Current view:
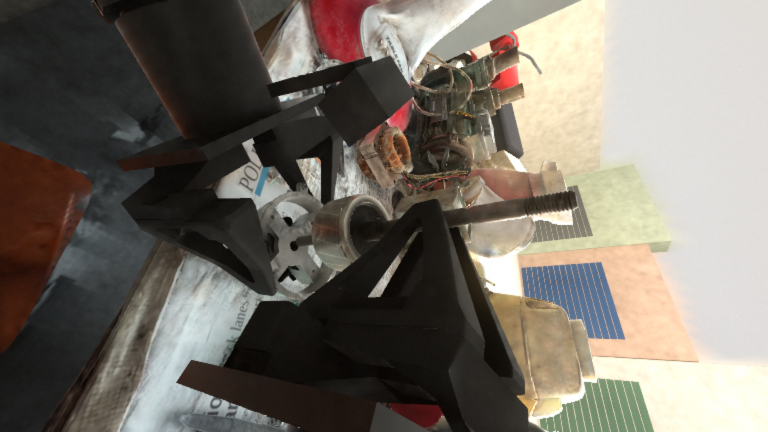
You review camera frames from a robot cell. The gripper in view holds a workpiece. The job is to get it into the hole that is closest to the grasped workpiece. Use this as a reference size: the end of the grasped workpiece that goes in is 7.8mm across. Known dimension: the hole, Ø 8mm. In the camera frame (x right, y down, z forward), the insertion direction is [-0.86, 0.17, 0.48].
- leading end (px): (300, 241)
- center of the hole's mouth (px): (294, 245)
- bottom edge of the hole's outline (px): (295, 251)
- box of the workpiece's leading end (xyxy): [295, 236, 304, 246]
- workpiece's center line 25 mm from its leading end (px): (322, 238)
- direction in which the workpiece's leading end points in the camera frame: [-0.78, 0.15, 0.60]
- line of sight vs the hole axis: 42.9°
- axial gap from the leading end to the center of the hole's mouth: 11.6 mm
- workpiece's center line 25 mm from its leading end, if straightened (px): (326, 236)
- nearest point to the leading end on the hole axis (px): (305, 244)
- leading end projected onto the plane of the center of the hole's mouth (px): (289, 243)

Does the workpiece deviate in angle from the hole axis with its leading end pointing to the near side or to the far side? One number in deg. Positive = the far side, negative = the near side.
8.2

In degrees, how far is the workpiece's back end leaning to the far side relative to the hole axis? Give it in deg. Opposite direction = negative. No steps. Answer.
-8.2

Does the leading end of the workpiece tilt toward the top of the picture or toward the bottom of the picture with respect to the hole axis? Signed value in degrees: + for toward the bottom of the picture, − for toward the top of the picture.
-0.8

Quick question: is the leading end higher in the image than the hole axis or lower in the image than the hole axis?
higher

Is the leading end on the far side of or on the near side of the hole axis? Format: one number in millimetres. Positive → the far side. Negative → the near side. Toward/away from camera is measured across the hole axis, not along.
-4.5

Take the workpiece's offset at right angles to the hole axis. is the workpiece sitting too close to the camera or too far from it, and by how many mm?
too close to the camera, 4.5 mm
